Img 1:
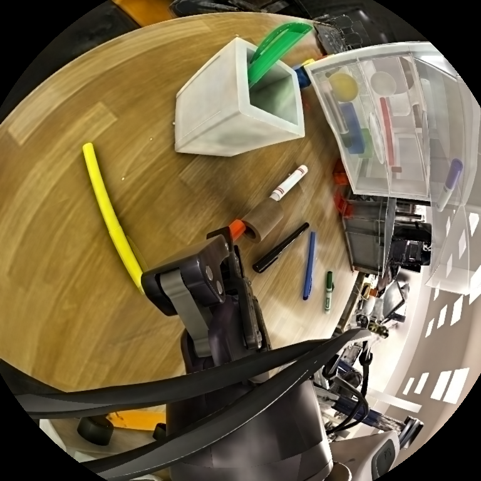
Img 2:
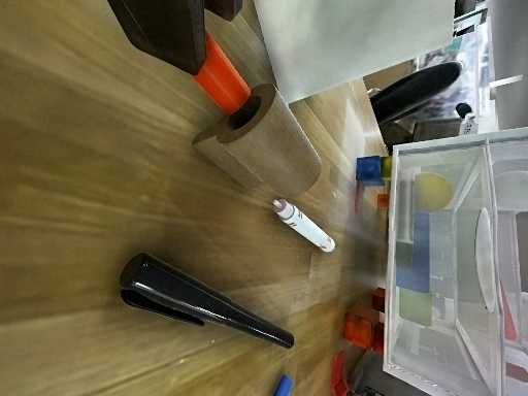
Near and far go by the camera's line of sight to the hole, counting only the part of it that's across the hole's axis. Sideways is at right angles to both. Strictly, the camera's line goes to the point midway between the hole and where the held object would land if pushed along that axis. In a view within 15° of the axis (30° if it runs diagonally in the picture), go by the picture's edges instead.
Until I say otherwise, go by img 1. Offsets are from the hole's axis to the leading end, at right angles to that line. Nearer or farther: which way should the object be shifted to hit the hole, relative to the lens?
Nearer
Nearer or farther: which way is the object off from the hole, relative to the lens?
Farther
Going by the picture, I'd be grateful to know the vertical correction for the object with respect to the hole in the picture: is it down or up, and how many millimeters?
Down, 11.4 mm
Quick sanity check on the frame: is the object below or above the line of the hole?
Above
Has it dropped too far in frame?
No
